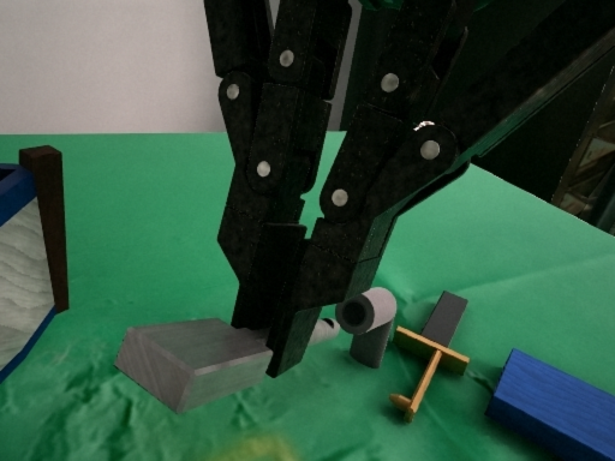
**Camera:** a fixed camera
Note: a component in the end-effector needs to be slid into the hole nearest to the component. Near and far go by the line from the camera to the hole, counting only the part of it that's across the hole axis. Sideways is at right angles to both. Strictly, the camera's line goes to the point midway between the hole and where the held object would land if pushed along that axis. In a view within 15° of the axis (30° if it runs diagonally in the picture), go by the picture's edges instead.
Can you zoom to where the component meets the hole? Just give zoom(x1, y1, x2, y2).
zoom(270, 260, 400, 390)
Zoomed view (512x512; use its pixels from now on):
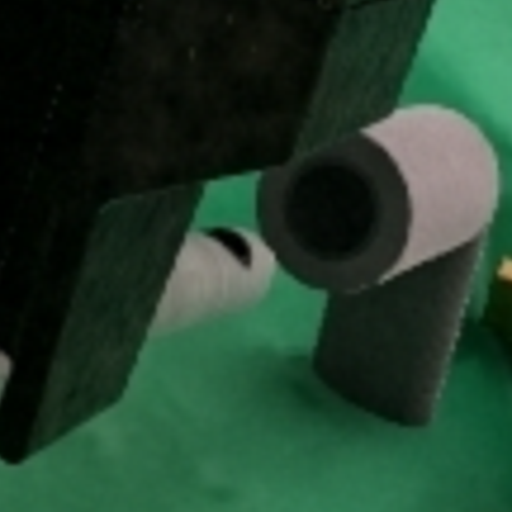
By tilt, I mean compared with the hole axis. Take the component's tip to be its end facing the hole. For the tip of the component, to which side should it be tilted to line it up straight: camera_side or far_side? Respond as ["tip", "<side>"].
["tip", "camera_side"]
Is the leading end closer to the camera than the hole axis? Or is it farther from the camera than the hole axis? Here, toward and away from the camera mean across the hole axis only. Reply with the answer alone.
Farther
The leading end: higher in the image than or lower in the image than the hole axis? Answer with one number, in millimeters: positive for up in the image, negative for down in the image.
-3
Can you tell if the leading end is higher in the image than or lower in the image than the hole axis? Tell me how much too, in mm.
Lower, 3 mm
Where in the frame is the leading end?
(261,262)
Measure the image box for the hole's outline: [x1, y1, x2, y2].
[290, 164, 374, 252]
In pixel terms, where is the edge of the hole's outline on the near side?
(371,194)
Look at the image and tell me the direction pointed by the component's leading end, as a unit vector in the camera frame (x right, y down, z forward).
[0.42, 0.11, 0.90]
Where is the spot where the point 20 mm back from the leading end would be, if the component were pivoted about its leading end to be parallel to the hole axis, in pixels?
(175,293)
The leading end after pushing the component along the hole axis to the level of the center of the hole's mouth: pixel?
(316,242)
